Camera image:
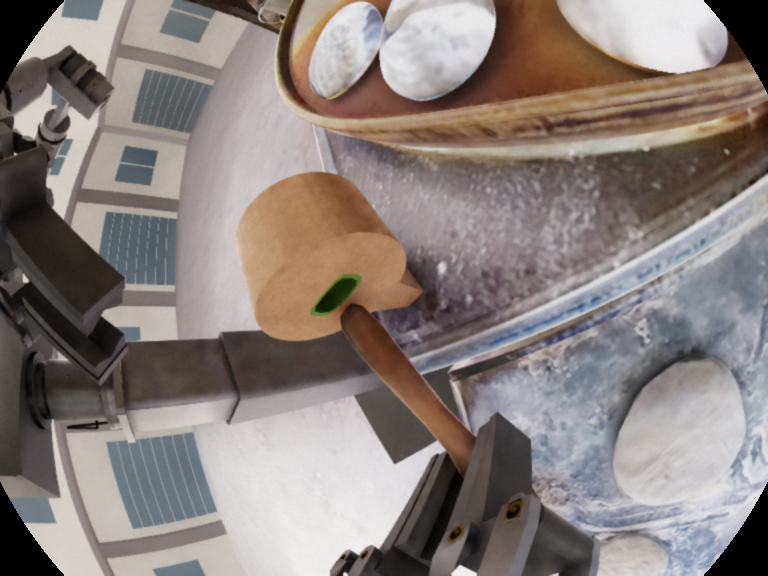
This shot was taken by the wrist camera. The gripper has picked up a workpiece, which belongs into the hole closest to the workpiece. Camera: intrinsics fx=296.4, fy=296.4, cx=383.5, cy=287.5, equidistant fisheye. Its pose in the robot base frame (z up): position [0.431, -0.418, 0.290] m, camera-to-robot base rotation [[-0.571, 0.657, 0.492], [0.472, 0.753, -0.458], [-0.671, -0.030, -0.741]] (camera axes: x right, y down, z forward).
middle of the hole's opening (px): (335, 296)
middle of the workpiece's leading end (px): (345, 309)
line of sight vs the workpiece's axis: 66 deg
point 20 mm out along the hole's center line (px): (353, 331)
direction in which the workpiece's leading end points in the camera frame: [-0.63, -0.68, 0.38]
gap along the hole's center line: 1.1 mm
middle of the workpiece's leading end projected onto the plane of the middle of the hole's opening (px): (344, 307)
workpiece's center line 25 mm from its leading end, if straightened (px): (367, 350)
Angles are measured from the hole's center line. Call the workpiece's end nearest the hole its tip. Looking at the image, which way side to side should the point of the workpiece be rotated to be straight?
Right
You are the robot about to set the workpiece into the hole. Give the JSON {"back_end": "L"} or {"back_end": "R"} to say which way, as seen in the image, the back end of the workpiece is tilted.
{"back_end": "R"}
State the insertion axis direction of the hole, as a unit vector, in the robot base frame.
[0.00, -1.00, 0.00]
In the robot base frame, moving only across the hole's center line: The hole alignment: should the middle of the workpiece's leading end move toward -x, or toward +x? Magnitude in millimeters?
9.1 mm -x
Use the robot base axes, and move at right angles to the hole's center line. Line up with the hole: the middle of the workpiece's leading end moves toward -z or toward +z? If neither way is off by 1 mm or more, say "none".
+z
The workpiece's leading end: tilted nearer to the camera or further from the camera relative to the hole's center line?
nearer
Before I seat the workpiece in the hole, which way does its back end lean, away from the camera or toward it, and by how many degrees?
Away from the camera, by 3 degrees.
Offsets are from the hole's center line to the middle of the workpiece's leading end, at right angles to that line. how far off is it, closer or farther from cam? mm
farther, 14.8 mm
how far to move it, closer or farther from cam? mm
closer, 14.8 mm
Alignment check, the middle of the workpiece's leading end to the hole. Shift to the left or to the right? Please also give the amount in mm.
1.4 mm left
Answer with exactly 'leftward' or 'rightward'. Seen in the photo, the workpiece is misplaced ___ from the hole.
rightward
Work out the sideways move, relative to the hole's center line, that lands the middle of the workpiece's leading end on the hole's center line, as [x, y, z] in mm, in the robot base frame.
[-9.1, 0.0, 11.7]
